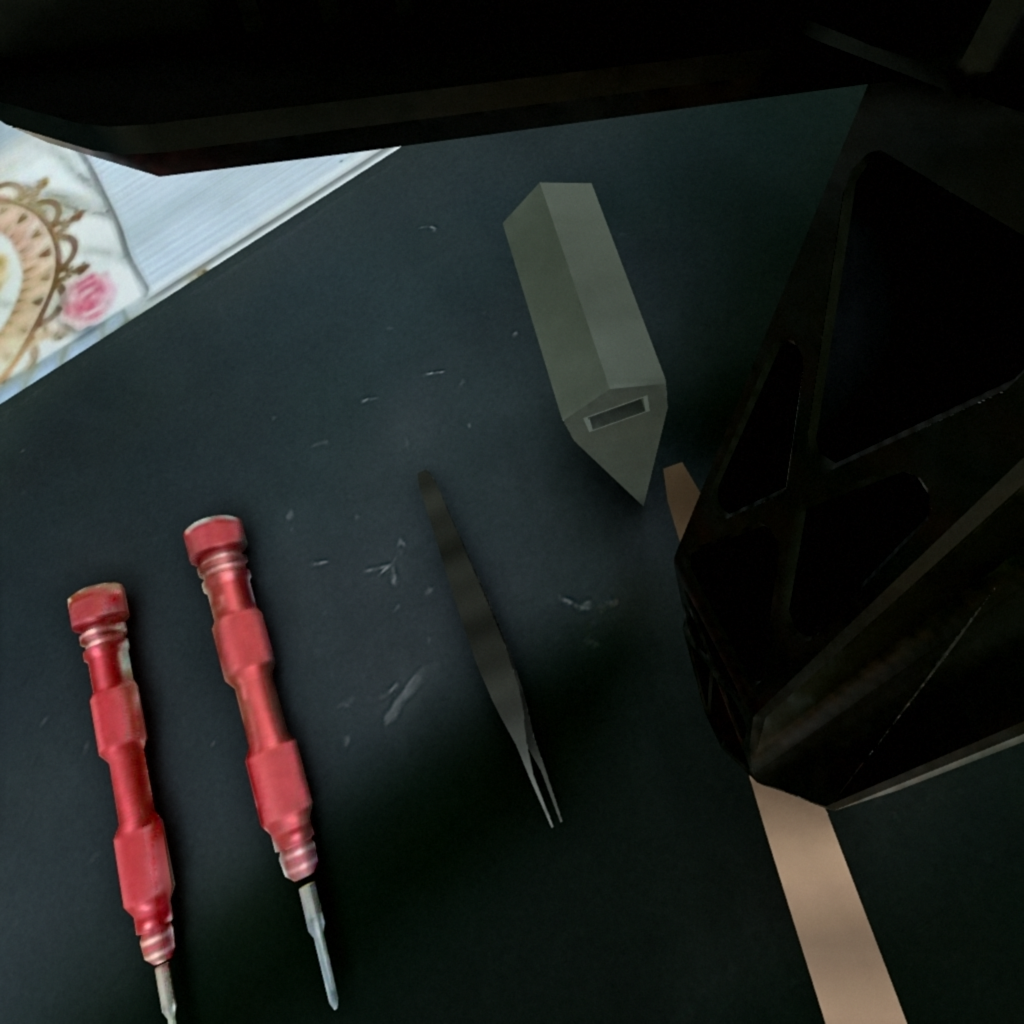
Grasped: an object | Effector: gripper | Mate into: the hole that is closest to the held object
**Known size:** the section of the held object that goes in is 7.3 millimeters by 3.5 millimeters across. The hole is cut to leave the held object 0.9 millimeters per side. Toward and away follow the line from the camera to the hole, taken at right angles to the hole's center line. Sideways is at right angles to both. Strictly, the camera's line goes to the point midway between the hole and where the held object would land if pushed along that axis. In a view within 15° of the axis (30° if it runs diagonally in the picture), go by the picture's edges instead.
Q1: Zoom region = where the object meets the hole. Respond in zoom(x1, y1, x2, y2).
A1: zoom(570, 360, 760, 550)
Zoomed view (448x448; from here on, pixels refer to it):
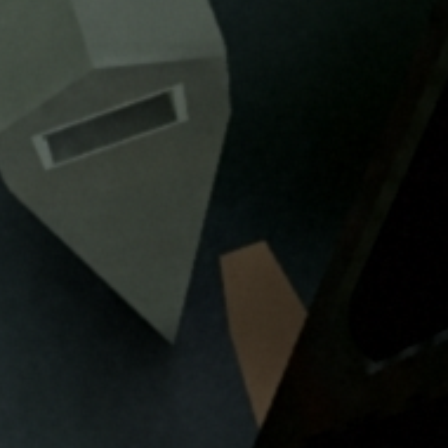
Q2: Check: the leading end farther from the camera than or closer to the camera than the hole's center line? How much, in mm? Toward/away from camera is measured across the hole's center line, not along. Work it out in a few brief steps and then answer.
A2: Leading end at (244, 253), hole at (111, 128)
Gap along the axis ≈ 9.2 mm
Pushed straight in, it lands at (203, 141)
Its miss has a component of 44.6 px farther from the camera
Scale that way ≈ 5.51 px/mm
Offset = 44.6 / 5.51 = 8.1 mm
Final answer: 8.1 mm farther
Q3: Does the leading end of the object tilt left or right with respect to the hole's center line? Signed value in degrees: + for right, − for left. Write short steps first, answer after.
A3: Leading end at (244, 253)
10 mm back along its center line: (289, 382)
If it were straight, that would be at (291, 382)
The difference has a component of 1.5 px left
At about 15.01 px/mm, that's 1.5 / 15.01 = 0.1 mm
Its rear end leans asin(0.1 / 10) = 1° that way, so its leading end points right
Final answer: 1
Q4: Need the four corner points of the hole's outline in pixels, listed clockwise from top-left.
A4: (42, 135), (172, 89), (178, 121), (54, 164)
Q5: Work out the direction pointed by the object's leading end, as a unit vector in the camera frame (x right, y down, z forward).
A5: [-0.23, -0.93, 0.30]
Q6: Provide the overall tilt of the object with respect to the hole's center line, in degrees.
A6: 1
